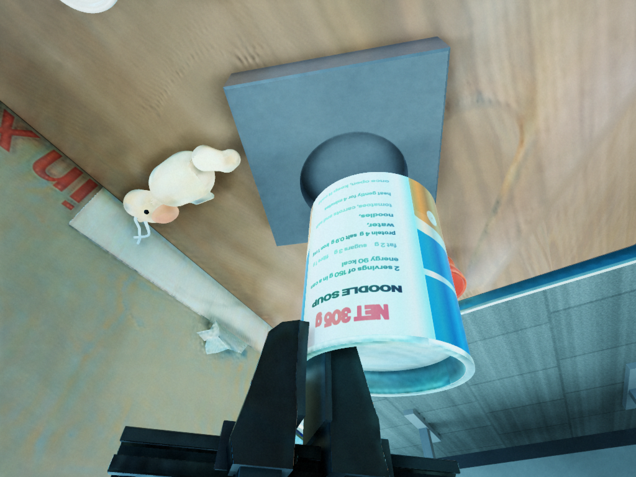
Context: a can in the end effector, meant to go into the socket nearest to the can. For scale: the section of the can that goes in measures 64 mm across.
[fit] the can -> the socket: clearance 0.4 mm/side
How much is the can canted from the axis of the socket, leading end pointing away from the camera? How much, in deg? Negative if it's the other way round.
-9

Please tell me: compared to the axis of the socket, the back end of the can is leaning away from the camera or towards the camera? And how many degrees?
away, 9°

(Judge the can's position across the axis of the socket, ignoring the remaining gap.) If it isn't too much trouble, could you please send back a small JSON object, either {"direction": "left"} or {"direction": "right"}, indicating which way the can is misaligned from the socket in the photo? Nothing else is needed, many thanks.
{"direction": "right"}

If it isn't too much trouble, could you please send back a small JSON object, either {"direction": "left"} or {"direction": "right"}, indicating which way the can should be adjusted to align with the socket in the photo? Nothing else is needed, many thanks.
{"direction": "left"}

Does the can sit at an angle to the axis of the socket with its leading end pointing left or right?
right

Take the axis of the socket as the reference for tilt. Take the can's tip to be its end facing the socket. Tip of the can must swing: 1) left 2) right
1
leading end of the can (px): (371, 219)
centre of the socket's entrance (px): (353, 183)
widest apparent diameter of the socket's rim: 109 px
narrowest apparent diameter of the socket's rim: 91 px
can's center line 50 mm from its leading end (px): (377, 306)
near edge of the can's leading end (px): (363, 172)
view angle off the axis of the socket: 33°
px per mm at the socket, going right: 1.7
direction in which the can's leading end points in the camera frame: [0.05, -0.78, 0.62]
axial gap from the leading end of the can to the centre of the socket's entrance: 36 mm
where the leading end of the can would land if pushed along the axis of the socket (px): (364, 181)
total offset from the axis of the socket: 6 mm
